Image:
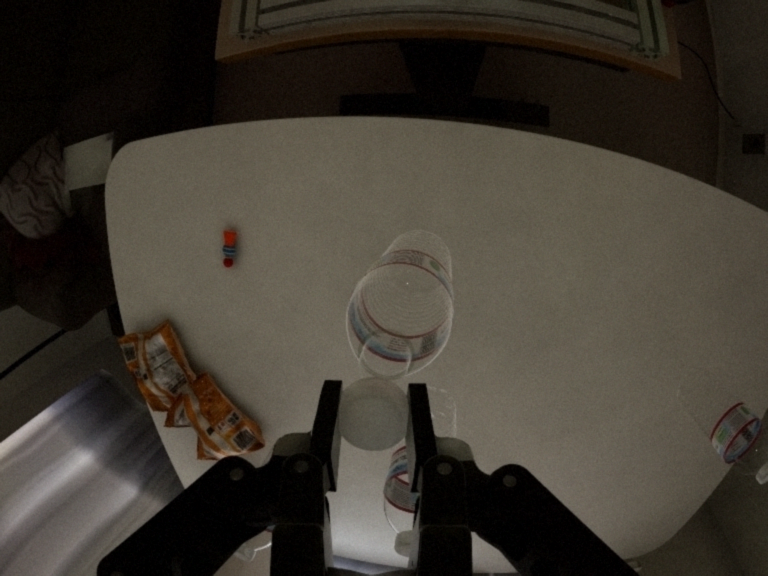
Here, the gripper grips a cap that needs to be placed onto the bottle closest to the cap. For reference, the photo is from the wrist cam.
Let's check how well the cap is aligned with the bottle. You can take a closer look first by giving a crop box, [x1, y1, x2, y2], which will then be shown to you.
[300, 310, 450, 460]
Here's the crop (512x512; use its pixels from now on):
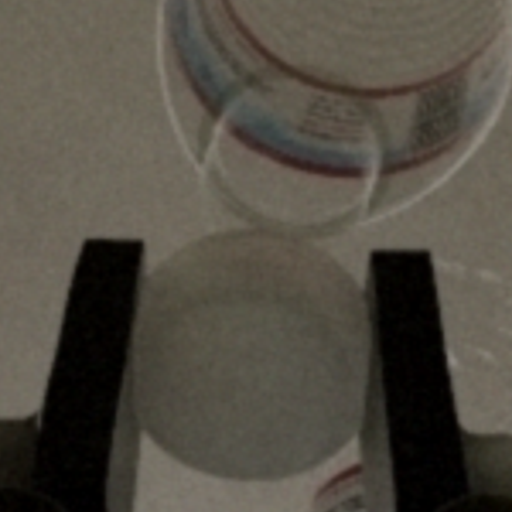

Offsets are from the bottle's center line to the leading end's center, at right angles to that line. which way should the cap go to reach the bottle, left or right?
left

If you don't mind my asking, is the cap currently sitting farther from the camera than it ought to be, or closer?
farther

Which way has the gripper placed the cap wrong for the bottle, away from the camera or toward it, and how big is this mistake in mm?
Away from the camera, 5.8 mm.

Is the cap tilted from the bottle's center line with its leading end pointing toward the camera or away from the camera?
away

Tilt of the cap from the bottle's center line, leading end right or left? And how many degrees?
left, 7°

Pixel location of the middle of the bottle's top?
[282, 194]

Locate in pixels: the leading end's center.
[251, 338]

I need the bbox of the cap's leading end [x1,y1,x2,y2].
[129, 227, 372, 438]

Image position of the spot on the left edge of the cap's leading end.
[132, 307]

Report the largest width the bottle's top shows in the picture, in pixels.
170 px

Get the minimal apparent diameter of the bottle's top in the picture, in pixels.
141 px

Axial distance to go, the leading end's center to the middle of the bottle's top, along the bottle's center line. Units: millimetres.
22.9 mm

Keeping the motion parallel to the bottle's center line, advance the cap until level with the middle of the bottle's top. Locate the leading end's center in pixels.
[283, 231]
